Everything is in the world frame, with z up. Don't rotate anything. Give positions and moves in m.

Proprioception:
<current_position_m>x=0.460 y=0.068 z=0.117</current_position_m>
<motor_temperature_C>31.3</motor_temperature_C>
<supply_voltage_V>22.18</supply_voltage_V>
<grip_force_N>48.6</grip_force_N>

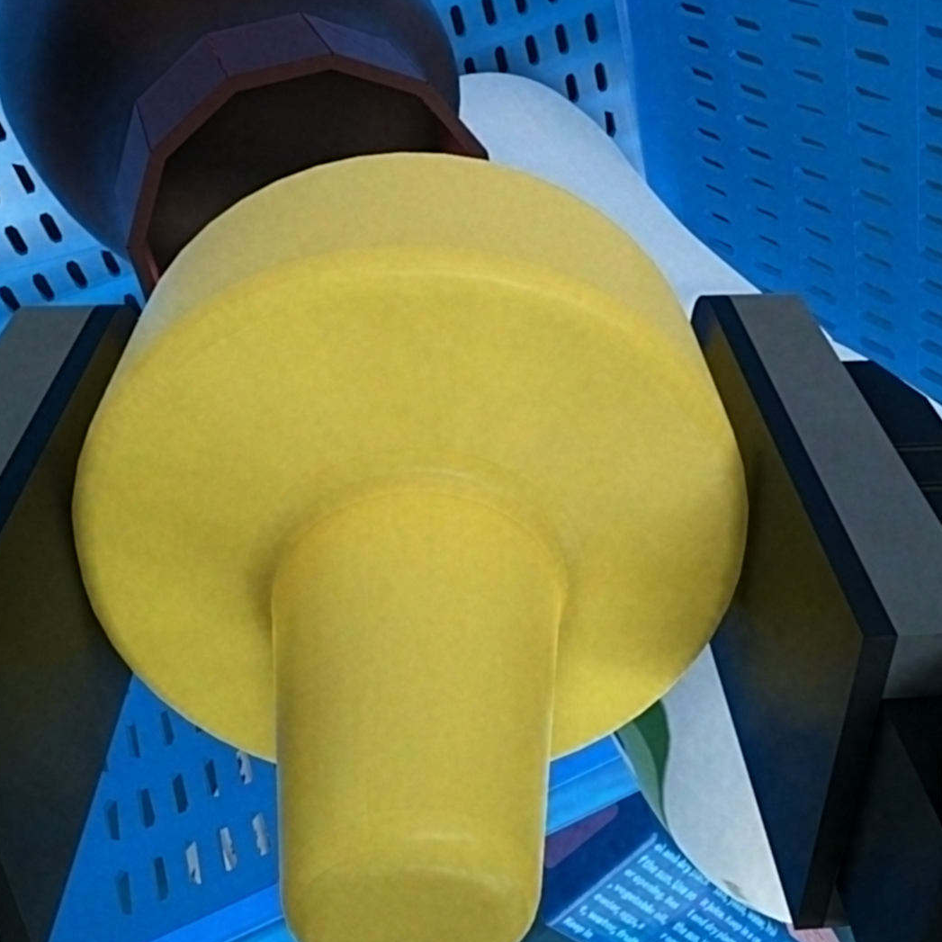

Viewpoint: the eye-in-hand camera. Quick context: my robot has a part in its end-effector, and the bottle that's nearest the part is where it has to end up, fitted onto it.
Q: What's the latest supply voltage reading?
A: 22.18 V
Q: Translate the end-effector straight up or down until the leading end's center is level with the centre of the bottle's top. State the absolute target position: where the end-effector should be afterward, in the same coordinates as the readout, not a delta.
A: x=0.460 y=0.068 z=0.085
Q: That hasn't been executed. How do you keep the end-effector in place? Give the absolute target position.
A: x=0.460 y=0.068 z=0.117
